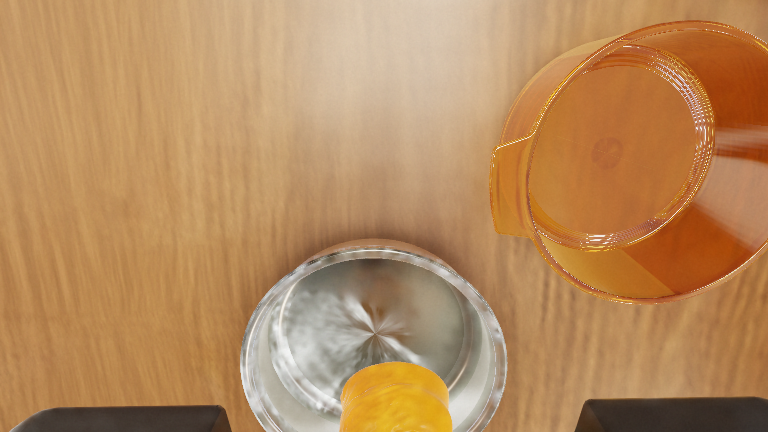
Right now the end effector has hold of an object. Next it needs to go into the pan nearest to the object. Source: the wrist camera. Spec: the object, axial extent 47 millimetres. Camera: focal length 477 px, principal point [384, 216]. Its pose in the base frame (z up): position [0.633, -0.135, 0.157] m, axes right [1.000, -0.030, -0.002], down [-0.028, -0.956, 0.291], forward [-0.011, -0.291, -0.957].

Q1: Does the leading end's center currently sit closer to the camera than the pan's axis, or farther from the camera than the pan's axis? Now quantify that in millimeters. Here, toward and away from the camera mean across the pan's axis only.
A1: 5.1 mm farther

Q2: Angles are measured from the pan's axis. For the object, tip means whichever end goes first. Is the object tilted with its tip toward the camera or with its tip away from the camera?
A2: It's tilted 15° with its tip toward the camera.

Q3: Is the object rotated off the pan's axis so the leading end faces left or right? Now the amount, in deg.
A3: 0 degrees

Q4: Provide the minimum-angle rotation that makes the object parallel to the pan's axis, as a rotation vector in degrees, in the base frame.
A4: [-15, 0, 0]

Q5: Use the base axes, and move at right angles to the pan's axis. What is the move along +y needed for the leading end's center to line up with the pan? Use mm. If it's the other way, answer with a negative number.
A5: 5.4

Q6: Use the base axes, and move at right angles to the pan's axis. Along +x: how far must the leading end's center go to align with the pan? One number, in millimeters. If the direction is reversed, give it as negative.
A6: -7.3
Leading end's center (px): [394, 396]
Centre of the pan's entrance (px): [373, 373]
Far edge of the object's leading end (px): [393, 430]
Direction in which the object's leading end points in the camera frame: [0.00, -0.52, 0.85]
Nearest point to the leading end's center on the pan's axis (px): [373, 384]
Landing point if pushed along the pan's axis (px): [394, 385]
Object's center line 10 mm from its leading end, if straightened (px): [395, 416]
